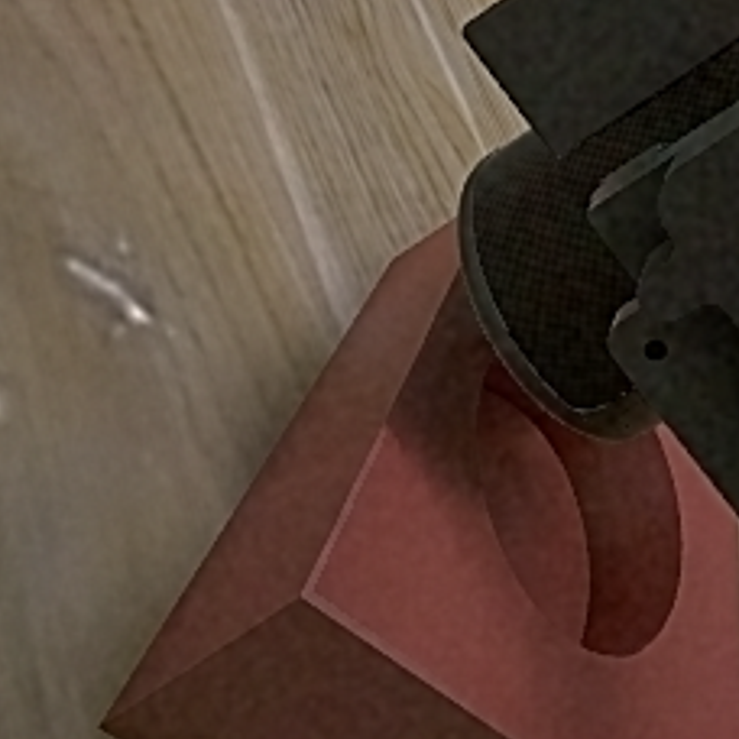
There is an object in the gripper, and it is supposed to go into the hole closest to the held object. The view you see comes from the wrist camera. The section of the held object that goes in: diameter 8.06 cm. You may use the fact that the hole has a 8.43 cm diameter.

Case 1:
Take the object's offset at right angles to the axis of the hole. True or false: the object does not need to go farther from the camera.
False
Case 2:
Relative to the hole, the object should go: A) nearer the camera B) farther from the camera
B
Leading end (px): [564, 290]
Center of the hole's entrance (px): [590, 470]
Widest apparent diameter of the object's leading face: 309 px
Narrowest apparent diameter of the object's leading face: 159 px
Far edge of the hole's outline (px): [649, 416]
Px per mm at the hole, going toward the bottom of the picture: 3.9
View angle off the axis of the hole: 58.0°
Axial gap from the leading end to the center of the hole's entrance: 27.5 mm
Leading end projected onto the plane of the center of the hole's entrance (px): [479, 346]
